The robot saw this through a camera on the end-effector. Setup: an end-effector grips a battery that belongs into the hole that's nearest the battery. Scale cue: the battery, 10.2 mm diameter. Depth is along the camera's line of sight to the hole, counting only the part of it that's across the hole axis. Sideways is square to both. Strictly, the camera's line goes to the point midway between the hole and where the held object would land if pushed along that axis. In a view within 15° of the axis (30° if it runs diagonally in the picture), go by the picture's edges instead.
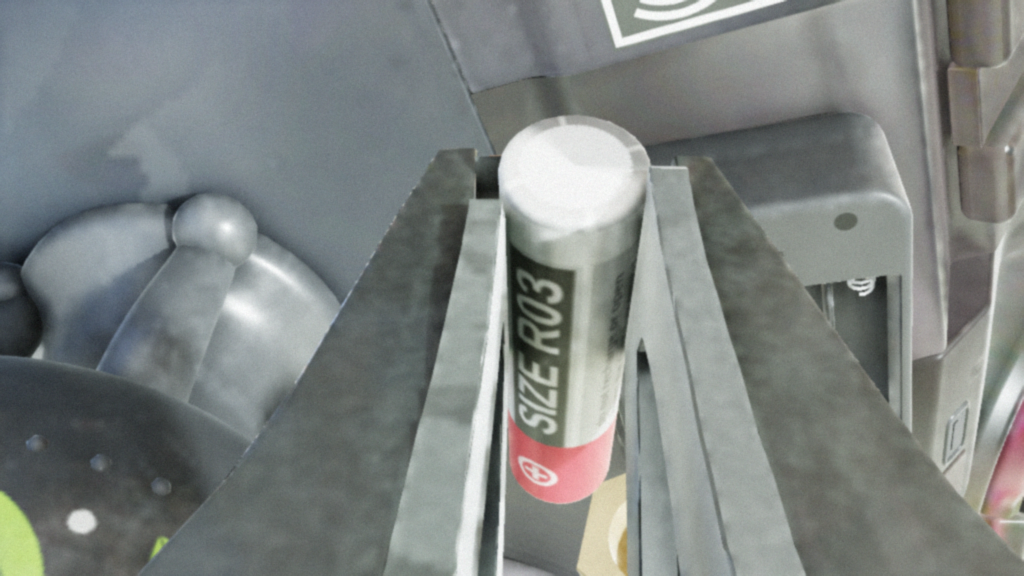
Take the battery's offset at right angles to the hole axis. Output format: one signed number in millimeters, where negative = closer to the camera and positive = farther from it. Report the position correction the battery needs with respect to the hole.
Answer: 2
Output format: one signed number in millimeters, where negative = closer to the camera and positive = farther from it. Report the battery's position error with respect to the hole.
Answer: -2
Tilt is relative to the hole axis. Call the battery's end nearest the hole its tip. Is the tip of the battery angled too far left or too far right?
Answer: Too far left
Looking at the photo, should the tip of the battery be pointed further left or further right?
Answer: It should be pointed further right.
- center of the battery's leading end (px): (559, 464)
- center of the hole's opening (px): (659, 535)
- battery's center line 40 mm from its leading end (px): (572, 209)
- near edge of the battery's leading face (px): (578, 506)
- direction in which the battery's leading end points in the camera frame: [0.02, 0.59, 0.81]
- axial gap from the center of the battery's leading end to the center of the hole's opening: 33 mm
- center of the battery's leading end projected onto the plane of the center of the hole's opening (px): (621, 571)
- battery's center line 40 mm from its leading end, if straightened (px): (423, 228)
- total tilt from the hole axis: 15 degrees
